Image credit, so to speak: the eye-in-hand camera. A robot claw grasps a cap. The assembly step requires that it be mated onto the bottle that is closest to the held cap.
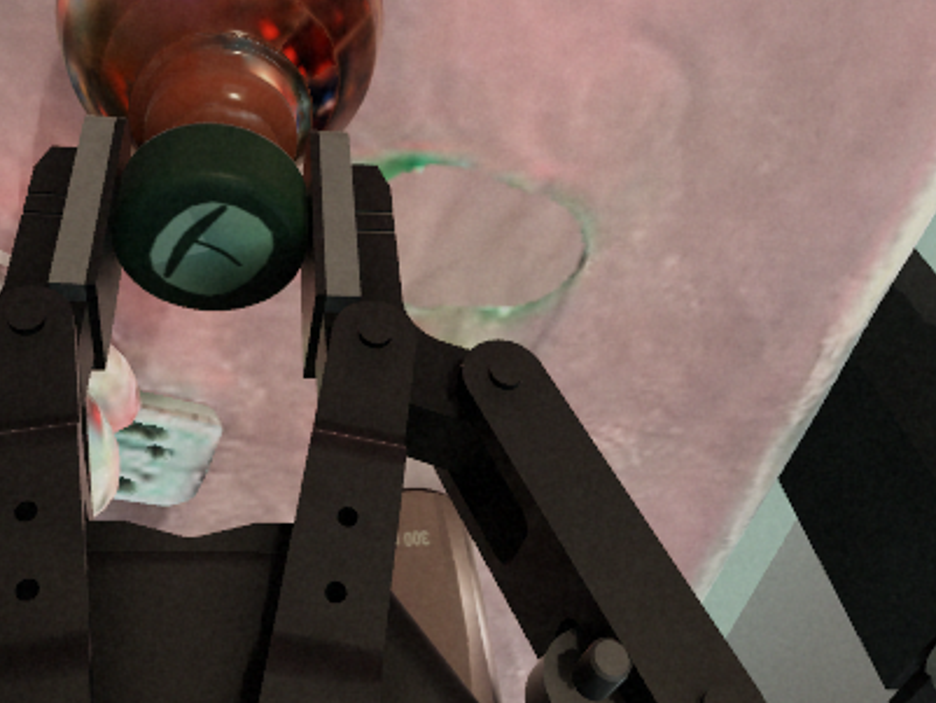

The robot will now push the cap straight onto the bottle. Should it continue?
No. Tilt the cap's back end 2 degrees toward the viewer, pivoting on its leading end. Shift the cap 5.1 mm toward the viewer. Then guide it straight on.

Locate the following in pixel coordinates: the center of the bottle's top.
(220,160)

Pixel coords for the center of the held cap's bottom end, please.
(216,191)

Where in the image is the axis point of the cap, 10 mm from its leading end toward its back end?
(213,229)

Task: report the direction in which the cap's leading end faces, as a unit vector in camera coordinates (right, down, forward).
[-0.07, -0.63, 0.77]

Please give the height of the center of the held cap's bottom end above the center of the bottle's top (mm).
1.8

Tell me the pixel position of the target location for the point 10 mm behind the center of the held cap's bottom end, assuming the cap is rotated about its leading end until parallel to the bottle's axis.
(214,227)

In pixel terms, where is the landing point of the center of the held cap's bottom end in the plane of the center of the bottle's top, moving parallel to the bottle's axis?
(216,185)

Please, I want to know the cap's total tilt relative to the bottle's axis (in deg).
2
